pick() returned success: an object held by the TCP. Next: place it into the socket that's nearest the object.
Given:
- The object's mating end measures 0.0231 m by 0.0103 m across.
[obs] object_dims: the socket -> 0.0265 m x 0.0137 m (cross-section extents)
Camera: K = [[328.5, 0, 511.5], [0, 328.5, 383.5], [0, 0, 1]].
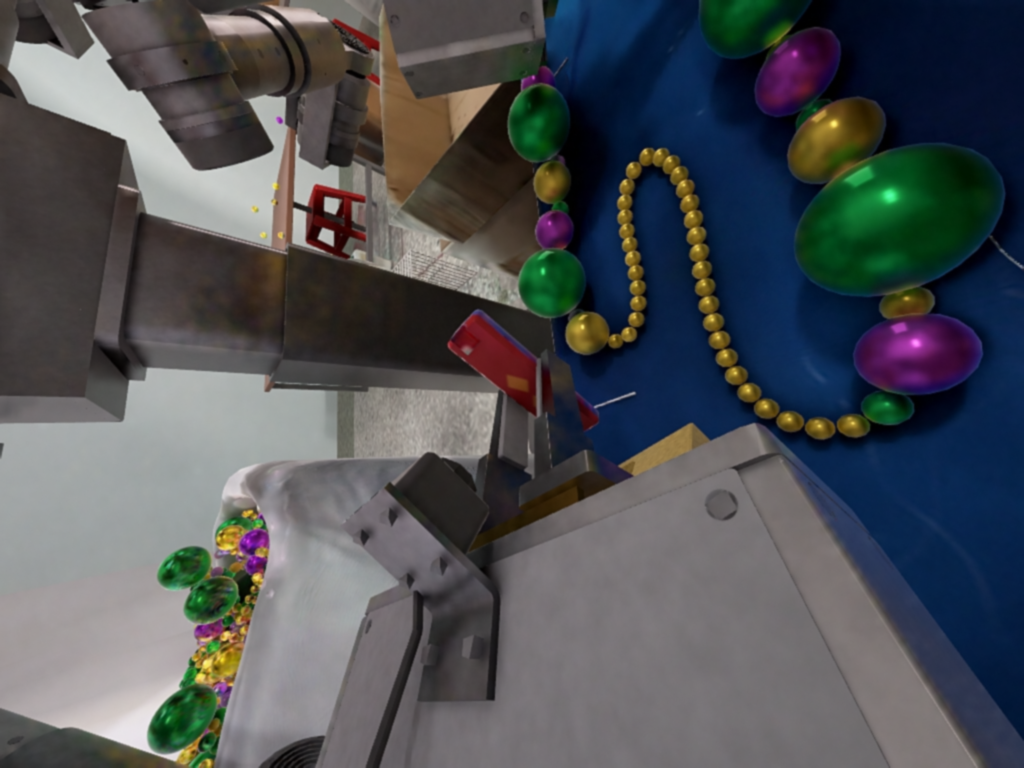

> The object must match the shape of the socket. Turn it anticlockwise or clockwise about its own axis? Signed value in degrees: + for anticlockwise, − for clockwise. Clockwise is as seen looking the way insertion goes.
-3

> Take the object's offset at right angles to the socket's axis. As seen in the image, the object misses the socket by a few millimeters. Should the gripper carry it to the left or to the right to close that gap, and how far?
To the left, 7.2 mm
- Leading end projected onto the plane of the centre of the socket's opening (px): (619, 465)

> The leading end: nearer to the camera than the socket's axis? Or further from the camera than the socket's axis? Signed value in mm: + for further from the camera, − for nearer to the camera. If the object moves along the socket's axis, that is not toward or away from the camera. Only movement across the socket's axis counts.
8.2

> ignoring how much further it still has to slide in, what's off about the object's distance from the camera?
it's too far
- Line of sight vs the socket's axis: 71°
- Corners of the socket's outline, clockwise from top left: (597, 481), (636, 459), (631, 476), (590, 498)
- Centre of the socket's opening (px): (612, 479)
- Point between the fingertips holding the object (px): (532, 379)
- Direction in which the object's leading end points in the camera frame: [0.75, 0.61, 0.27]
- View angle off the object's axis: 60°
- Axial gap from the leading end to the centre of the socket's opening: 25.9 mm

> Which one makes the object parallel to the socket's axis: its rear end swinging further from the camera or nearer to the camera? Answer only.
Further

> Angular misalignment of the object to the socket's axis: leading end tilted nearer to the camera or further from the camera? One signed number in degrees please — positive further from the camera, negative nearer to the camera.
20
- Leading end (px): (583, 428)

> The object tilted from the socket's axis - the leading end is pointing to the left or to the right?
Right

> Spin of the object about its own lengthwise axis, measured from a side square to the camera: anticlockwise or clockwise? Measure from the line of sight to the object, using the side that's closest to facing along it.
Clockwise
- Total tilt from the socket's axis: 21°
